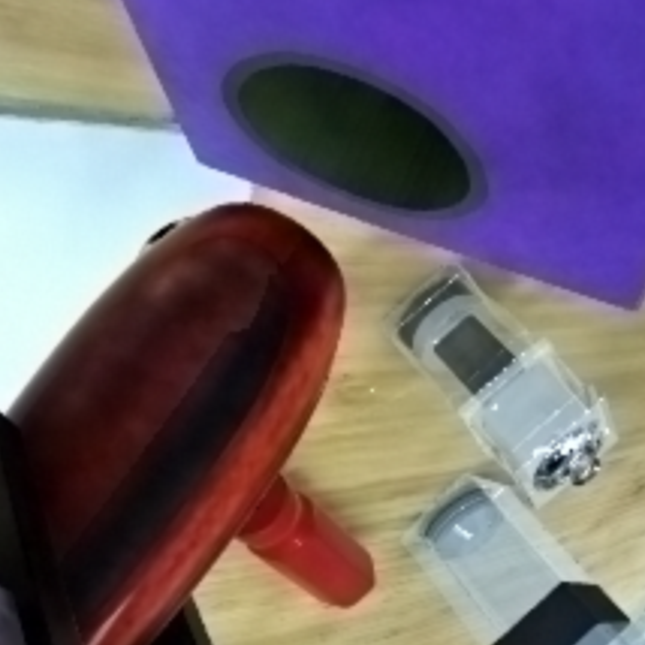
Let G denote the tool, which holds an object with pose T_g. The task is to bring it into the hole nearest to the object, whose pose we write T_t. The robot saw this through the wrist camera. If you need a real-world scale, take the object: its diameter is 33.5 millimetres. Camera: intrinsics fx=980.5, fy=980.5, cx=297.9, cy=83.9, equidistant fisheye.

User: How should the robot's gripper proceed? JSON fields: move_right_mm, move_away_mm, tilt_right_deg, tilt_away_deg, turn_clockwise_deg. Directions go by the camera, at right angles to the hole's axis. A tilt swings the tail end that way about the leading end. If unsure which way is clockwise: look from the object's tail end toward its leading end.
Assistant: {"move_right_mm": 1.9, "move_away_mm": -6.2, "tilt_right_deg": 9, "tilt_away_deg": 6, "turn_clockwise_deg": 0}
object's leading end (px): (291, 236)
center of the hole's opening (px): (351, 142)
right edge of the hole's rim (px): (466, 197)
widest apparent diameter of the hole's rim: 252 px
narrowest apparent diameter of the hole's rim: 107 px
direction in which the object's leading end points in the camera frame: [0.53, -0.67, 0.52]

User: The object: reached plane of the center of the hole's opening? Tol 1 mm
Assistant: no
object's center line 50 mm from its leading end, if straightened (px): (132, 557)
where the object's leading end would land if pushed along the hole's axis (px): (332, 153)
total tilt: 10°
